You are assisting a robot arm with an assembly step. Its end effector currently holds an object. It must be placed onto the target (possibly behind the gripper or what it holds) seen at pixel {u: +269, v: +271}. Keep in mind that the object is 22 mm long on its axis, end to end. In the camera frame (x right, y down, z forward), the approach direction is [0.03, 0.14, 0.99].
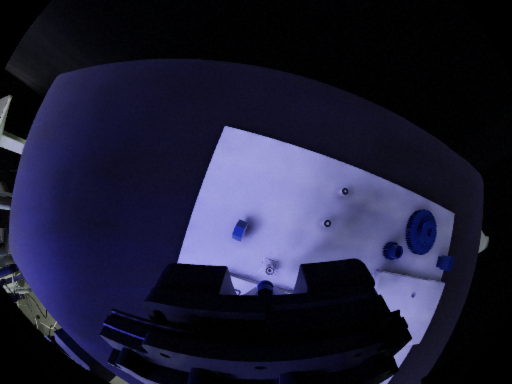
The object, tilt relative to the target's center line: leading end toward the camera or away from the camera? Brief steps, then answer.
Leading end at [265, 287]
10 mm back along its center line: [265, 292]
If it were straight, that would be at [265, 291]
The difference has a component of 1.8 px away from the camera
At about 1.07 px/mm, that's 1.8 / 1.07 = 1.7 mm
Its back end leans asin(1.7 / 10) = 10° that way, so its leading end points toward the camera
Final answer: Toward

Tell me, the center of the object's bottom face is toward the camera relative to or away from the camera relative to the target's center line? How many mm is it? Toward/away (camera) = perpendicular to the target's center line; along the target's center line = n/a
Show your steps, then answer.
Leading end at [265, 287], target at [269, 271]
Gap along the axis ≈ 26.2 mm
Pushed straight on, it lands at [265, 278]
Its miss has a component of 6.8 px away from the camera
Scale that way ≈ 0.92 px/mm
Offset = 6.8 / 0.92 = 7.4 mm
Final answer: Away, 7.4 mm
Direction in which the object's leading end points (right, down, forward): [0.03, -0.02, 1.00]
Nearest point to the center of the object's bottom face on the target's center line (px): [270, 278]
